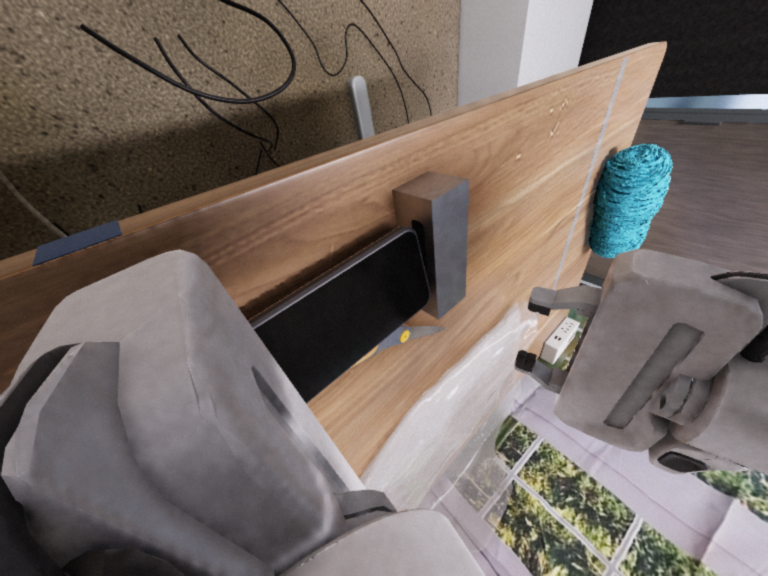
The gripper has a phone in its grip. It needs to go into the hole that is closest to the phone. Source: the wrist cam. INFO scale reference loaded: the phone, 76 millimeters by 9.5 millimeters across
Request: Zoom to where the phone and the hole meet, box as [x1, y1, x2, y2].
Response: [260, 150, 500, 390]
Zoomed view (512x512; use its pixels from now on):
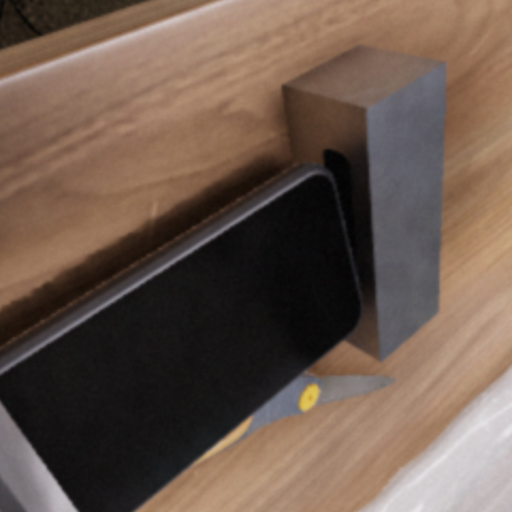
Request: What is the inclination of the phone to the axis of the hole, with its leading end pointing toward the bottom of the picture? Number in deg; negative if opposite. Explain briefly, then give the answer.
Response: Leading end at (344, 241)
50 mm back along its center line: (247, 312)
If it were straight, that would be at (247, 311)
The difference has a component of 0.8 px toward the bottom of the picture
At about 2.85 px/mm, that's 0.8 / 2.85 = 0.3 mm
Its rear end leans asin(0.3 / 50) = 0° that way
Answer: 0
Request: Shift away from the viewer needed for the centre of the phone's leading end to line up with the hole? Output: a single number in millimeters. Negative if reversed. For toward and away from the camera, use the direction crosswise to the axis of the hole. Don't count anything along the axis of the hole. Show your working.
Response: Leading end at (344, 241), hole at (343, 242)
Gap along the axis ≈ 1.9 mm
Pushed straight in, it lands at (347, 239)
Its miss has a component of 4.9 px toward the viewer
Scale that way ≈ 1.48 px/mm
Offset = 4.9 / 1.48 = 3.3 mm
Answer: 3.3
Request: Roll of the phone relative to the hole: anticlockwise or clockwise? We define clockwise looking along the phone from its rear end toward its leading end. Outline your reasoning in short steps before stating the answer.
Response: Across its leading end, its midline runs from (326, 167) to (359, 306)
Matched to the hole, that would run from (336, 170) to (350, 302)
So it's rolled about 9° anticlockwise
Answer: anticlockwise
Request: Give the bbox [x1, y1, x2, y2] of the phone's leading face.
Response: [321, 167, 365, 306]
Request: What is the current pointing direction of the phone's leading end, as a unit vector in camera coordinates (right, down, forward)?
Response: [0.74, -0.53, 0.42]
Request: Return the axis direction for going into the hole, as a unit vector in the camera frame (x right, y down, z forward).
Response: [0.73, -0.52, 0.44]
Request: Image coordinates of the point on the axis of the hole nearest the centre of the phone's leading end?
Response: (340, 244)
